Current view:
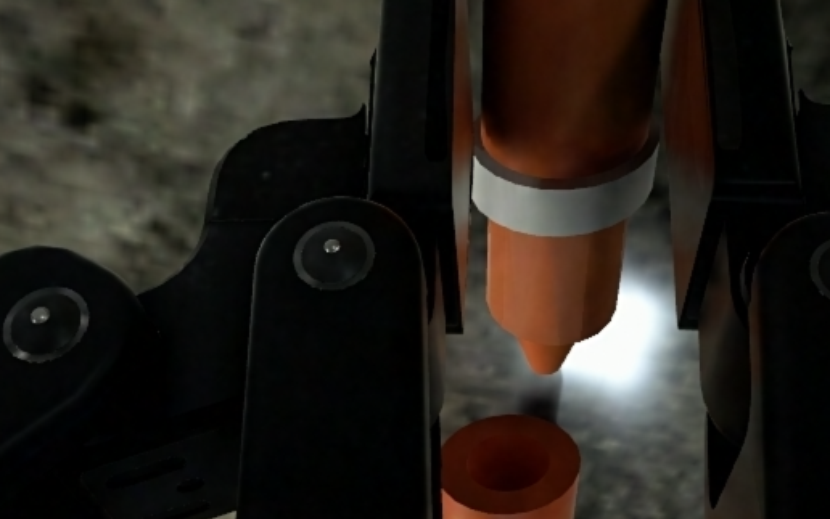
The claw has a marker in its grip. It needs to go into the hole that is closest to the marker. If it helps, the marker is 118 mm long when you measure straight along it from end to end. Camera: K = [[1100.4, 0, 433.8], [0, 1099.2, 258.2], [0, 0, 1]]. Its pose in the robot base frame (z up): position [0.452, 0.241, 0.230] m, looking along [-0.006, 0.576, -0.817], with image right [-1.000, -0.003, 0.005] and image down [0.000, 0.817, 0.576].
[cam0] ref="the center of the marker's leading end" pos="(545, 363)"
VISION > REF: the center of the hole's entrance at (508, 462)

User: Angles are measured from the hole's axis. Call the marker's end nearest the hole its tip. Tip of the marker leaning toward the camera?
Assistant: No
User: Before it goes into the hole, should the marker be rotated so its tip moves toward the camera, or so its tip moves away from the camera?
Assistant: It should be rotated so its tip moves toward the camera.
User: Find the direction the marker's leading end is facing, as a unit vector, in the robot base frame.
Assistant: [-0.02, 0.99, -0.13]
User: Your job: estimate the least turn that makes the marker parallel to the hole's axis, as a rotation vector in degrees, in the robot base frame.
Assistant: [8, 0, -1]
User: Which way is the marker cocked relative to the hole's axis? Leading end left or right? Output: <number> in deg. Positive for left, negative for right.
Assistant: 0
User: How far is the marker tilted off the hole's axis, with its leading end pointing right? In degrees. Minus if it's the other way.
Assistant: 0
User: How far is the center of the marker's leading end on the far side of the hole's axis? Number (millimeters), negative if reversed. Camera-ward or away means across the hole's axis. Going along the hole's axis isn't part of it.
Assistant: 2.8
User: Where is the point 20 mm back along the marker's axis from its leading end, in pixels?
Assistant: (555, 246)
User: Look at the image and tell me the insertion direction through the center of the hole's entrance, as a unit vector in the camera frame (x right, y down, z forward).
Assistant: [0.00, 0.82, 0.57]
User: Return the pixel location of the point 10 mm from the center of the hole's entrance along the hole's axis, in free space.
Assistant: (511, 406)
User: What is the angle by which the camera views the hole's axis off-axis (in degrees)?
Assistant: 45
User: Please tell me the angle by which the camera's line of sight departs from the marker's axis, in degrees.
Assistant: 42
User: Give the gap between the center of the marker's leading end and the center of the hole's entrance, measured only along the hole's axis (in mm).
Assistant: 15.2
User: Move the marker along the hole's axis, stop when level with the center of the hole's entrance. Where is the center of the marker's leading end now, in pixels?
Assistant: (538, 449)
